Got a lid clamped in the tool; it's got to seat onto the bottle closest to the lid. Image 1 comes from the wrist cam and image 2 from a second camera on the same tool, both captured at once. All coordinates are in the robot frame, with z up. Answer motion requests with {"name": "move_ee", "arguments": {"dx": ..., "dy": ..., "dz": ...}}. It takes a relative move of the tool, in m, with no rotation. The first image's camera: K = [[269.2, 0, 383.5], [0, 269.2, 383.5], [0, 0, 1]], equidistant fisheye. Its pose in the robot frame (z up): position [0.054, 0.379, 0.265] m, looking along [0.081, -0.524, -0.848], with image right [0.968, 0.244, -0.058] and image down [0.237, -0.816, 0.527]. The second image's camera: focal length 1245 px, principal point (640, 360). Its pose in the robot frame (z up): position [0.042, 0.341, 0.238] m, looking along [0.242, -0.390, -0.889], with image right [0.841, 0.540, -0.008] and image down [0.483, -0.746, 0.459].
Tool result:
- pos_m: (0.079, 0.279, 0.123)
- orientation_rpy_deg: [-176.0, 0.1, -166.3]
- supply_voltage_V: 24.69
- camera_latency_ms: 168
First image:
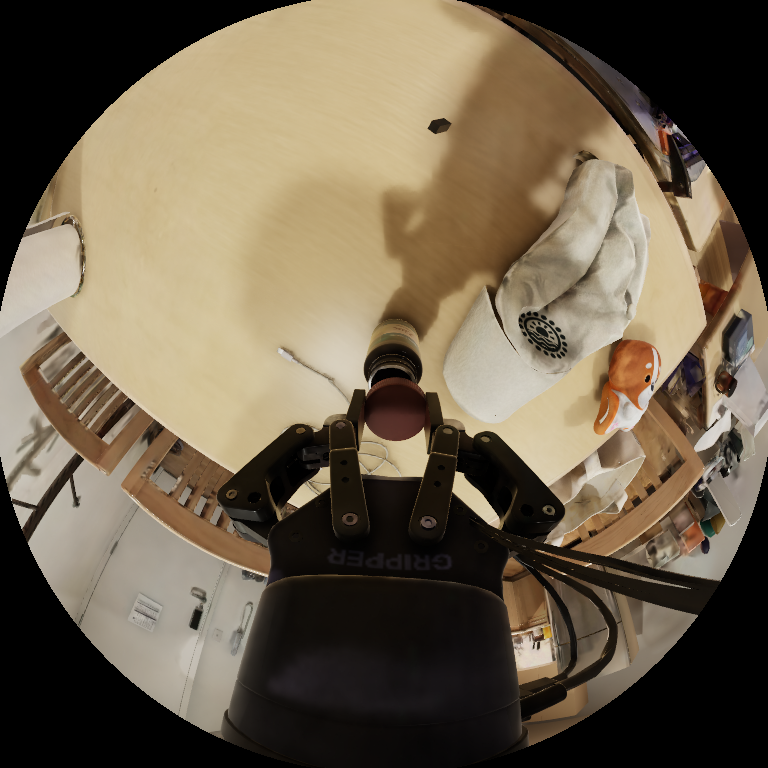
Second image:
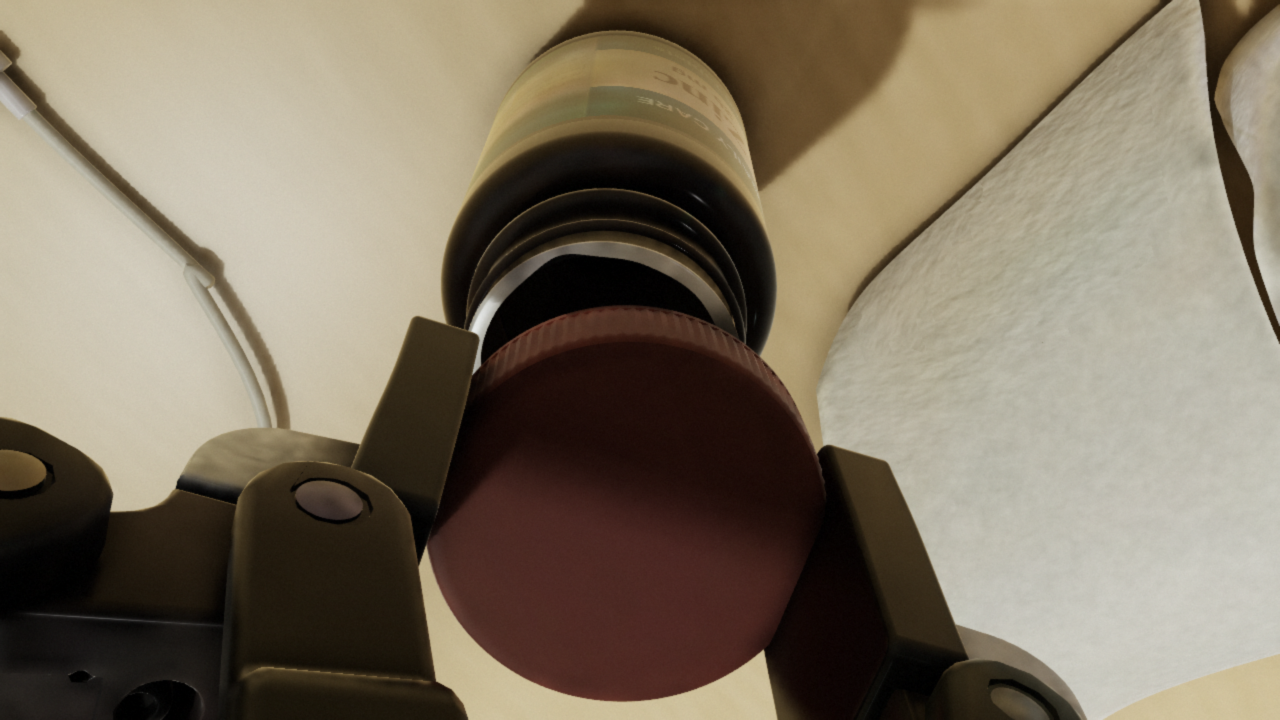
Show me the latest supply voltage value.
24.69 V
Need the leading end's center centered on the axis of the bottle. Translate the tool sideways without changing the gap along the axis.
{"name": "move_ee", "arguments": {"dx": -0.003, "dy": 0.000, "dz": 0.000}}
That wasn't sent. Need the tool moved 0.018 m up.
{"name": "move_ee", "arguments": {"dx": 0.000, "dy": 0.000, "dz": 0.018}}
